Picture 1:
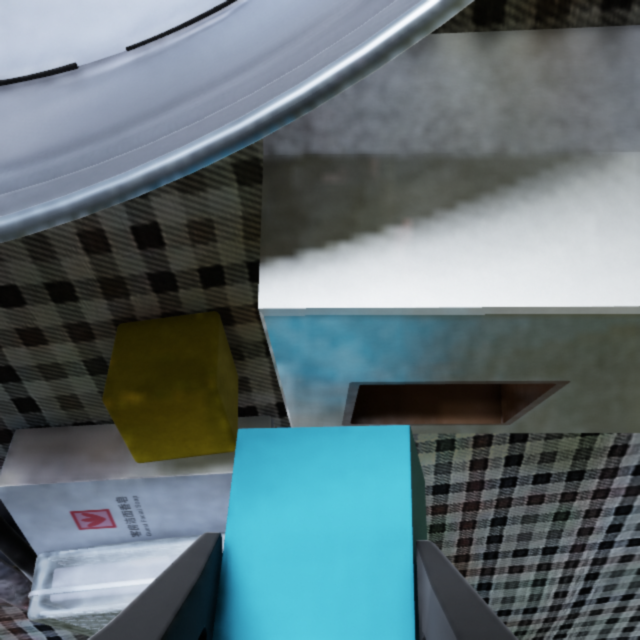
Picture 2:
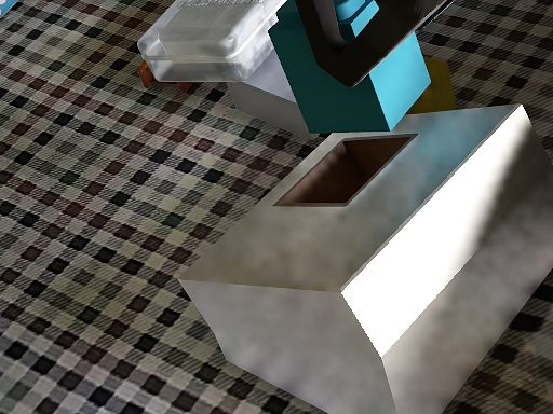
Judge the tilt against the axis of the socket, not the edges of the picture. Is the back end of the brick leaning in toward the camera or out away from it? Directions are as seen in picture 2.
toward
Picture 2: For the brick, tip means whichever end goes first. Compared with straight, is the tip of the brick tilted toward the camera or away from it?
The tip is tilted 6° away from the camera.
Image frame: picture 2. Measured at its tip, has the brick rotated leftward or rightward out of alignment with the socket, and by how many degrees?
Leftward, 9°
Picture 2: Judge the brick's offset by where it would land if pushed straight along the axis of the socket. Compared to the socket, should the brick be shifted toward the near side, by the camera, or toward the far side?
Toward the near side, 12 mm.
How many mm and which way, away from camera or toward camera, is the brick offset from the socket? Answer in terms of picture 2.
12 mm away from the camera.
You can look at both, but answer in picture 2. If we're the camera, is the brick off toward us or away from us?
away from us
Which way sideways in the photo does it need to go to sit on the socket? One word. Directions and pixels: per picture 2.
left
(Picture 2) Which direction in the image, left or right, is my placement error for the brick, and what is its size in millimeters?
Right, 18 mm
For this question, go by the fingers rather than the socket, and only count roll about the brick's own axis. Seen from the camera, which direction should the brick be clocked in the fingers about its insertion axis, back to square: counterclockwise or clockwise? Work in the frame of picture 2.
clockwise
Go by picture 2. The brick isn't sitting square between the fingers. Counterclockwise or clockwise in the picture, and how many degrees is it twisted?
Counterclockwise, 14°
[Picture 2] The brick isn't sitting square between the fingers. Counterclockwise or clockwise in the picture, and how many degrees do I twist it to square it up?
Clockwise, 14°
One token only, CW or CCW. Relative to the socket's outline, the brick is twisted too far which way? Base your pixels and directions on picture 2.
CCW
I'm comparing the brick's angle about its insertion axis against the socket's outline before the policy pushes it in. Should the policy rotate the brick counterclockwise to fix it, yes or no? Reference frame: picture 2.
No.
